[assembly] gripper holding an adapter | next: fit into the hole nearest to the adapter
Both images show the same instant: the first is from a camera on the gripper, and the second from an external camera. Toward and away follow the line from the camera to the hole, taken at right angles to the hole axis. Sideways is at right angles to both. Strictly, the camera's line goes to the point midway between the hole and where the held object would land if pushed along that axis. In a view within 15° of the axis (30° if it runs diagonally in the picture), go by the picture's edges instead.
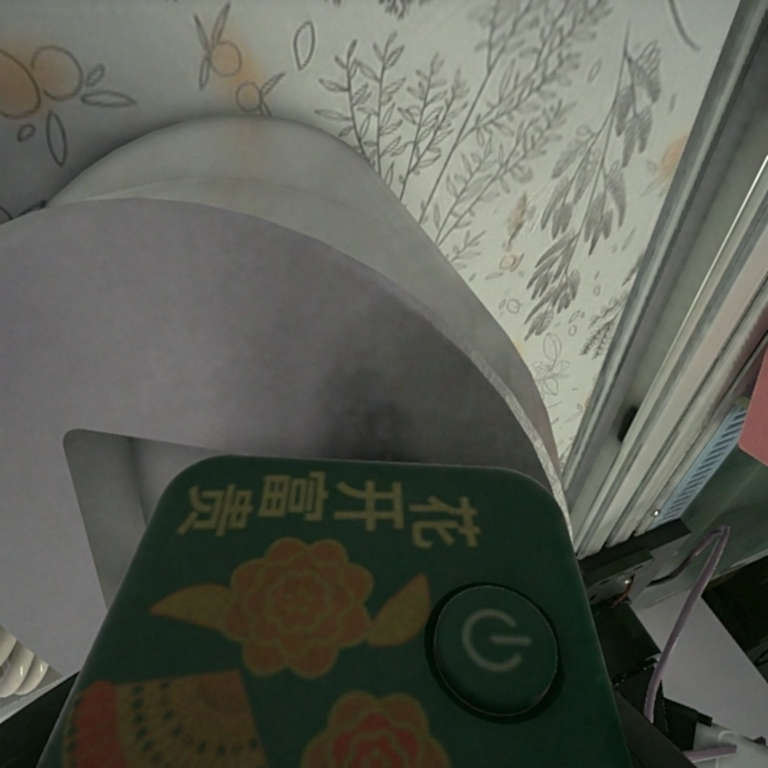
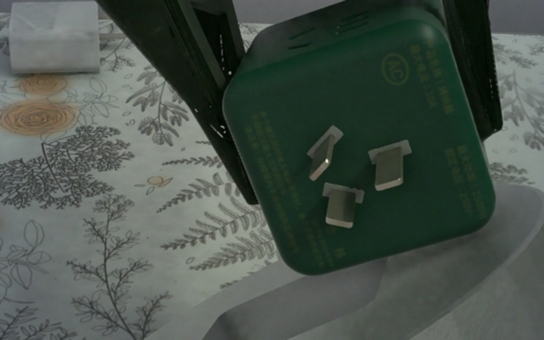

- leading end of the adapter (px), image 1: (364, 557)
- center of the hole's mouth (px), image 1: (211, 559)
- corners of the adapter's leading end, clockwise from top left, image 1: (203, 445), (529, 461), (478, 637), (248, 625)
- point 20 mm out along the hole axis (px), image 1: (162, 638)
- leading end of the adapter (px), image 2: (395, 215)
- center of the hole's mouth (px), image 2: (287, 308)
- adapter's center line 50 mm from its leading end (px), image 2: (337, 51)
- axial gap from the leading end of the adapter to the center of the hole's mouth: 8 mm
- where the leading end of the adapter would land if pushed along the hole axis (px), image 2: (408, 241)
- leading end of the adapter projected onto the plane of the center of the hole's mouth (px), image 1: (373, 527)
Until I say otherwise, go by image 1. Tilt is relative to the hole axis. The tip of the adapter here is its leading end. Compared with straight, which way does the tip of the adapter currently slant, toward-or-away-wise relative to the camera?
Toward the camera
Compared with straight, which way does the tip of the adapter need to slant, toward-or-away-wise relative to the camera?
Away from the camera
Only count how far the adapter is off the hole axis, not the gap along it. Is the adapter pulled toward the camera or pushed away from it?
pulled
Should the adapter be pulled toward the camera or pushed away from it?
pushed
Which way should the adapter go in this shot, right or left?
It should go left.
